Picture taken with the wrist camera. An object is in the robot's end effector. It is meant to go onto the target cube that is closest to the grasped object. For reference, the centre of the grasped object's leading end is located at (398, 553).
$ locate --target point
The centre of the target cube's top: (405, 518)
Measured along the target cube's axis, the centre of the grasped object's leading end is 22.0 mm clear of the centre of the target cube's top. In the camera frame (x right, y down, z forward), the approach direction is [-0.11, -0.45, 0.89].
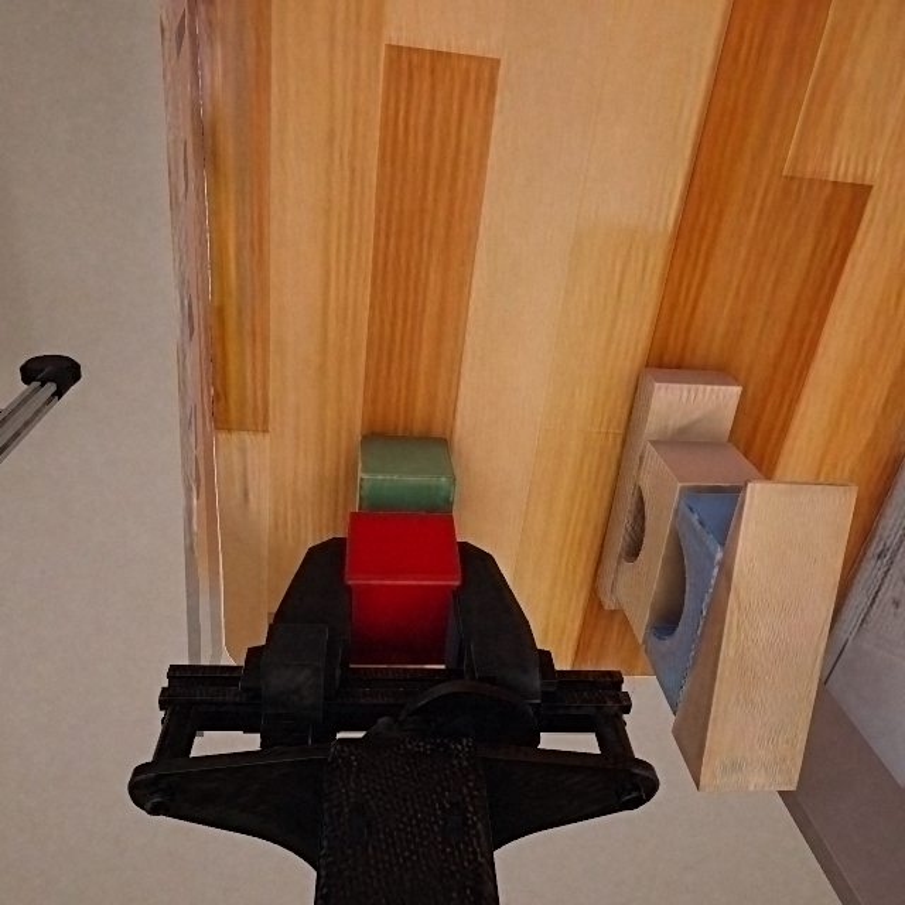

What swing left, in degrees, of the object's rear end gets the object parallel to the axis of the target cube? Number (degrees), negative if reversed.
-2
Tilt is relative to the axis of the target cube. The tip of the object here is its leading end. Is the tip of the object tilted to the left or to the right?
The tip is tilted to the right.
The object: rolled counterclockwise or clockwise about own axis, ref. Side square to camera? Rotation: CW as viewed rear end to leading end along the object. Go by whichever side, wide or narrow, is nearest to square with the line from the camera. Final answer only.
clockwise
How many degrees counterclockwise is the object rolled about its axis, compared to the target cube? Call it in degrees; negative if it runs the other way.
1
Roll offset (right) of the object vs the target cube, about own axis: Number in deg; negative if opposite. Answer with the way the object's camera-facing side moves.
-1
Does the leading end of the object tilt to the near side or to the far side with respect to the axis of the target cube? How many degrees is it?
near side, 3°
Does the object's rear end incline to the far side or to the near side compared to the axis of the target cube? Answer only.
far side
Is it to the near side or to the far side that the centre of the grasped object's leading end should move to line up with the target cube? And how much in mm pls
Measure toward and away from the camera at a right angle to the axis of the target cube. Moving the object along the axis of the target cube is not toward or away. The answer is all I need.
far side, 2.4 mm
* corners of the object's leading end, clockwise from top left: (349, 508), (453, 511), (444, 594), (347, 593)
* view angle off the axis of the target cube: 32°
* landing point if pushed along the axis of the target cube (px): (395, 512)
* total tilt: 4°
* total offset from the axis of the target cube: 3.7 mm
